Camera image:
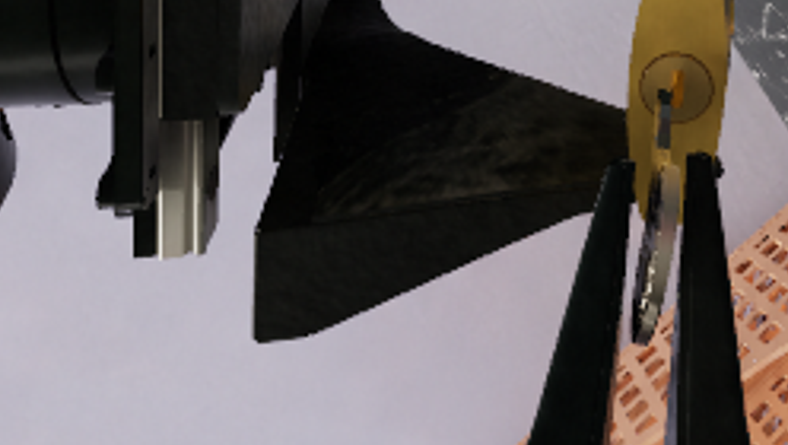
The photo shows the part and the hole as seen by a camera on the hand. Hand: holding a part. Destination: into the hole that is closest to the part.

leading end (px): (663, 94)
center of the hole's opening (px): (676, 88)
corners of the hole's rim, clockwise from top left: (670, 69), (684, 70), (682, 107), (668, 106)
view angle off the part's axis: 32.2°
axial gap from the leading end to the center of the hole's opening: 3 mm
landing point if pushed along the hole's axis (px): (666, 85)
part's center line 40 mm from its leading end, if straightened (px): (619, 267)

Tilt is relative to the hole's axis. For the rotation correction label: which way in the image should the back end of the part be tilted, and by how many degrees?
Left, 6.1°

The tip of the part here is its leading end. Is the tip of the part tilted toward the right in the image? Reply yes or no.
no

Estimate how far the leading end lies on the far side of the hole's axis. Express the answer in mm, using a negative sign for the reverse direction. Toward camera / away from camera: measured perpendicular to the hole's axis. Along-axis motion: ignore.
0

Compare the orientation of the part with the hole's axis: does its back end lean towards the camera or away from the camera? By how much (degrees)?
away, 4.9°
